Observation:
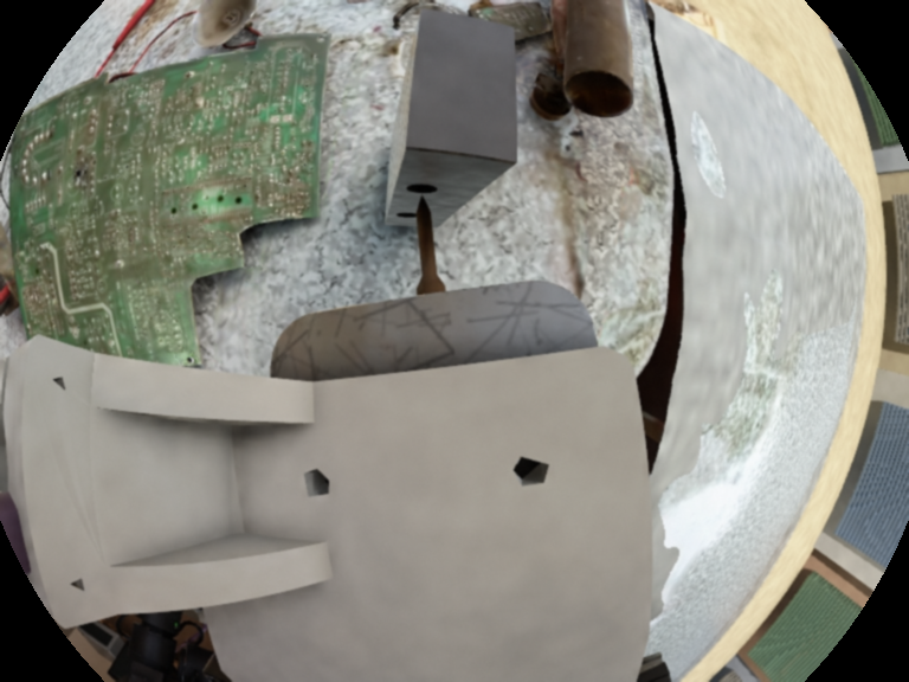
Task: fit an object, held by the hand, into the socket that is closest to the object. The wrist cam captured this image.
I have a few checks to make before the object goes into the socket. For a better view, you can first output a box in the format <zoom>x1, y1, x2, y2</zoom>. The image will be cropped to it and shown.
<zoom>360, 160, 480, 280</zoom>
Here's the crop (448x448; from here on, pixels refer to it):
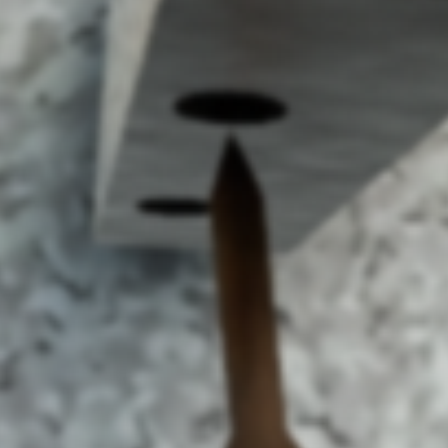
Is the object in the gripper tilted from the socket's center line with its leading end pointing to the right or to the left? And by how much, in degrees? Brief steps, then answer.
Leading end at [229, 125]
20 mm back along its center line: [250, 342]
If it were straight, that would be at [218, 343]
The difference has a component of 31.4 px to the right
At about 11.34 px/mm, that's 31.4 / 11.34 = 2.8 mm
Its back end leans asin(2.8 / 20) = 8° that way, so its leading end points to the left
So: left, 8°
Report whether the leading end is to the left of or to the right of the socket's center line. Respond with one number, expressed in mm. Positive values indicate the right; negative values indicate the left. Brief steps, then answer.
Leading end at [229, 125], socket at [230, 108]
Gap along the axis ≈ 1.7 mm
Pushed straight in, it lands at [230, 108]
Its miss has a component of 0.1 px to the right
Scale that way ≈ 11.13 px/mm
Offset = 0.1 / 11.13 = 0.0 mm
So: 0.0
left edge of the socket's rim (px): [171, 106]
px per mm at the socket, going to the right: 11.1
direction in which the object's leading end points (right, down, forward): [-0.10, -0.98, -0.14]
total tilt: 8°
